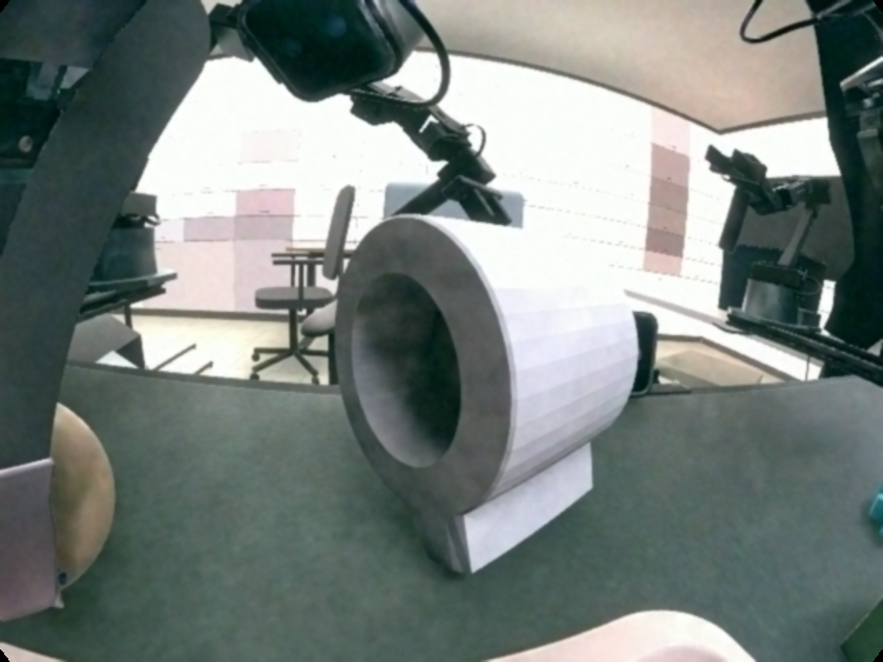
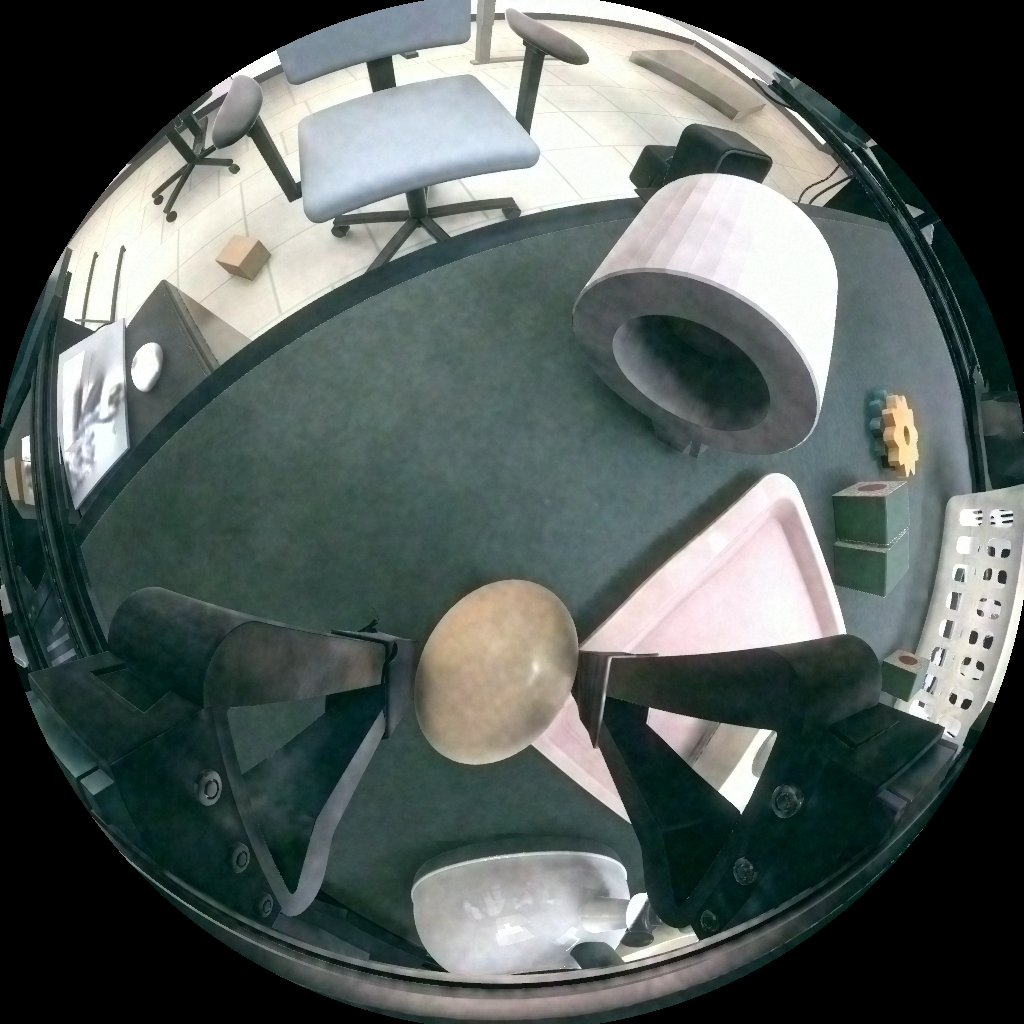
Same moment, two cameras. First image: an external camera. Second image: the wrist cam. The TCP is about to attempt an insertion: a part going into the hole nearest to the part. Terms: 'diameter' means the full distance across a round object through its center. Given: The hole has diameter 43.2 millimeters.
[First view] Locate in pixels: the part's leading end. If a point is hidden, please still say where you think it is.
(107, 462)

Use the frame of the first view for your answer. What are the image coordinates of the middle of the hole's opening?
(394, 372)

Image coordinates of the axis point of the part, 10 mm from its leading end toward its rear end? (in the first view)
(66, 476)

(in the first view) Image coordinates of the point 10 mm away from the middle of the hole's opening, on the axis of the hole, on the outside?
(353, 379)

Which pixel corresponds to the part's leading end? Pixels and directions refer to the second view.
(541, 588)

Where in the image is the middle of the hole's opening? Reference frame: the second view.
(688, 379)

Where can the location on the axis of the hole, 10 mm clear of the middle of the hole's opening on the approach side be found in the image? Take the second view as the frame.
(674, 410)

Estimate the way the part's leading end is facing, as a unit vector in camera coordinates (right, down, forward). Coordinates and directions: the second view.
[0.43, -0.90, -0.12]

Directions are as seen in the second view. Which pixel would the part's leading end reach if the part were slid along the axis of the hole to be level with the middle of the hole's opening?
(657, 382)

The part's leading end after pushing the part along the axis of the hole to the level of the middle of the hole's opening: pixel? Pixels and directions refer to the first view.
(384, 409)

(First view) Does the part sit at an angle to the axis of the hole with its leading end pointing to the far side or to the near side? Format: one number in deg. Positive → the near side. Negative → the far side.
-2

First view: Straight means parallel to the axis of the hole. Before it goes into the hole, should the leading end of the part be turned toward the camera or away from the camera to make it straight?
toward

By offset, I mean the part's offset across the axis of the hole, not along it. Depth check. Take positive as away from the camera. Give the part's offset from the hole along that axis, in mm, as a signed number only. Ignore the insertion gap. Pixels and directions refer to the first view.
+8.4

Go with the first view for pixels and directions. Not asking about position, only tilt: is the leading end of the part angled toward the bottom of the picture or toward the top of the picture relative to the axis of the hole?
up

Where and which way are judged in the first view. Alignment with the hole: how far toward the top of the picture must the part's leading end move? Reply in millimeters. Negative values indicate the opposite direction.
7.9

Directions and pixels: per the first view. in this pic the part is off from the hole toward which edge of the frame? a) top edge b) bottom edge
b
